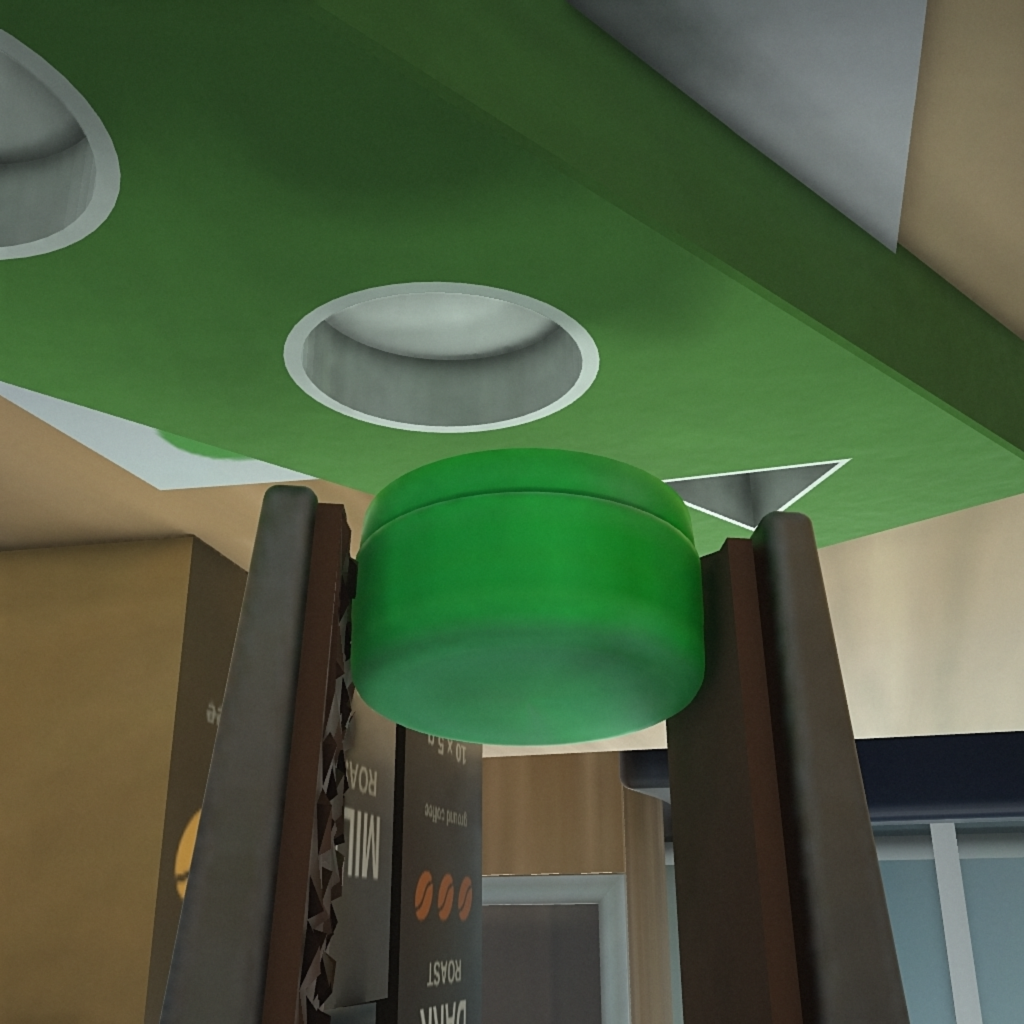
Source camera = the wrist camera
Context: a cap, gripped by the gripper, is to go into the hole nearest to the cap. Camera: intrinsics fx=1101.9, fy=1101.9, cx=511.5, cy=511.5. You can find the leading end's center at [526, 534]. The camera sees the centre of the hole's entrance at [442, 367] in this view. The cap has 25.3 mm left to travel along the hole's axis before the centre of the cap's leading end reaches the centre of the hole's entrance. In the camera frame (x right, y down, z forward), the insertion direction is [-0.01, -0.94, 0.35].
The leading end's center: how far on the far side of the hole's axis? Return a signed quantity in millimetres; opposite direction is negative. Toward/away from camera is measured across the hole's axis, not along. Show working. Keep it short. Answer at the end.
Leading end at [526, 534], hole at [442, 367]
Gap along the axis ≈ 25.3 mm
Pushed straight in, it lands at [524, 289]
Its miss has a component of 78.1 px nearer to the camera
Scale that way ≈ 4.86 px/mm
Offset = 78.1 / 4.86 = 16.1 mm
So: -16.1

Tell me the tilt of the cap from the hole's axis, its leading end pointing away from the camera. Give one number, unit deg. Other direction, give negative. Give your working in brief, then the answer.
If it were straight, the cap would be seen about 71° from end-on
It's seen about 62° from end-on
Its back end leans 71 - 62 = 9° nearer to the camera, so its leading end points further from the camera
So: 9

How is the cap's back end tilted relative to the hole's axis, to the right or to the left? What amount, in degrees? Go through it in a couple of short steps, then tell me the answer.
Leading end at [526, 534]
10 mm back along its center line: [527, 639]
If it were straight, that would be at [528, 644]
The difference has a component of 1.5 px to the left
At about 11.7 px/mm, that's 1.5 / 11.7 = 0.1 mm
Its back end leans asin(0.1 / 10) = 1° that way, so its leading end points to the right
So: 1° left
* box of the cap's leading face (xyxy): [362, 447, 691, 602]
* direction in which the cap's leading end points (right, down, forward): [0.00, -0.88, 0.48]
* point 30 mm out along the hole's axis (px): [437, 631]
